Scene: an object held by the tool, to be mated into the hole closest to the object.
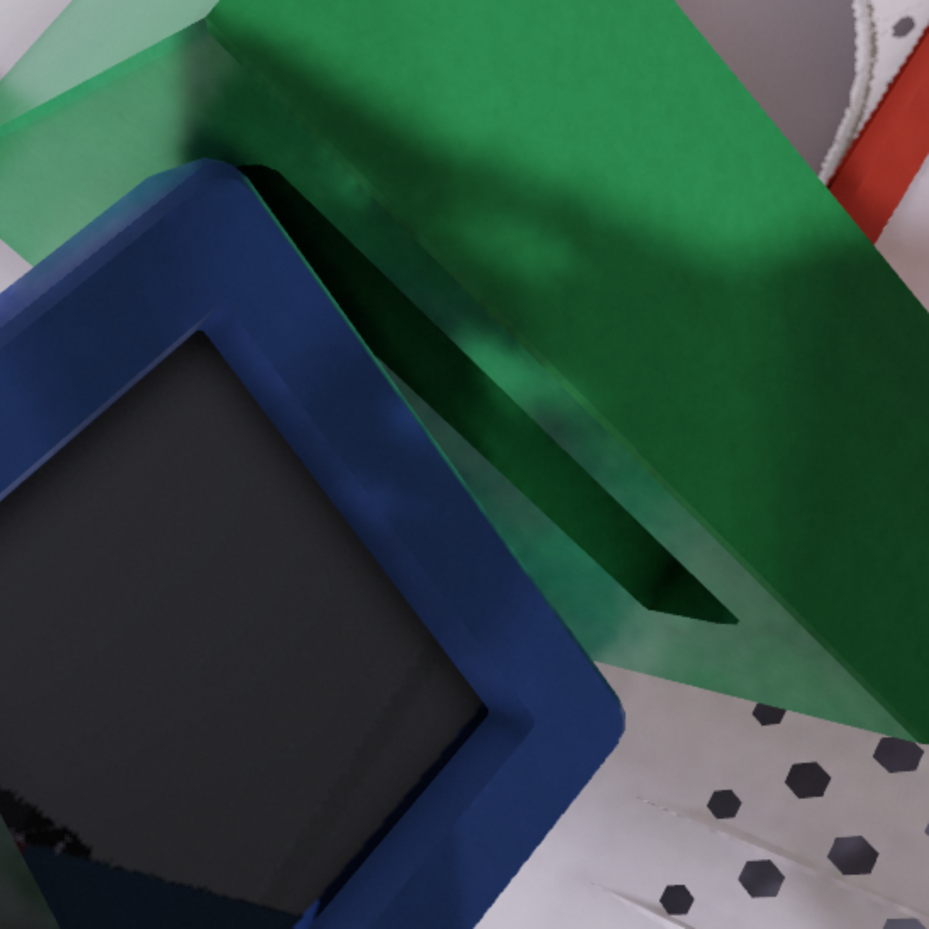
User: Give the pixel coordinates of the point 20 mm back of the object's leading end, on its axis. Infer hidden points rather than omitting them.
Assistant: (271, 596)
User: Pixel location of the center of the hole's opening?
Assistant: (483, 416)
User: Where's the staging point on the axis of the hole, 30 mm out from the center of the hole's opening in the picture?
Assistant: (320, 679)
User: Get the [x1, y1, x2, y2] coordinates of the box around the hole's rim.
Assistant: [189, 158, 748, 629]
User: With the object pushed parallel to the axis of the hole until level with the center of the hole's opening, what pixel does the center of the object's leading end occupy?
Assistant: (454, 389)
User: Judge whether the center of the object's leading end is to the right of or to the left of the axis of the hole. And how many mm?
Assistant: 3.8 mm left
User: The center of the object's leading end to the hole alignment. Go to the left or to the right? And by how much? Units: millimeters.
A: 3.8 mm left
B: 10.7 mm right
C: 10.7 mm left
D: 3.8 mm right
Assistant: D
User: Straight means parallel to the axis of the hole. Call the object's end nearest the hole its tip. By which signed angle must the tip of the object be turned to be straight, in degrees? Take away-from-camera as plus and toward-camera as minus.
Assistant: -4°
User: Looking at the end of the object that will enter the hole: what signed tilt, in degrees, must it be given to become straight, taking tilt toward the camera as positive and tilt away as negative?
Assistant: 4°
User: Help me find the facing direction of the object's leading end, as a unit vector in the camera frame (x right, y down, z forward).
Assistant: [0.66, -0.61, 0.43]
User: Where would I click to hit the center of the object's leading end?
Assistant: (416, 449)
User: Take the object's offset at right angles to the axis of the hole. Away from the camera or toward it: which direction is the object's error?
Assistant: Toward the camera.
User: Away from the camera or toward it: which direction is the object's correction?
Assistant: Away from the camera.
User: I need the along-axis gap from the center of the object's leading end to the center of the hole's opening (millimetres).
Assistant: 7.3
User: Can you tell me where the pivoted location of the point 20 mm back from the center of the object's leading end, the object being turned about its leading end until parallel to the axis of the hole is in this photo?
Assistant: (303, 627)
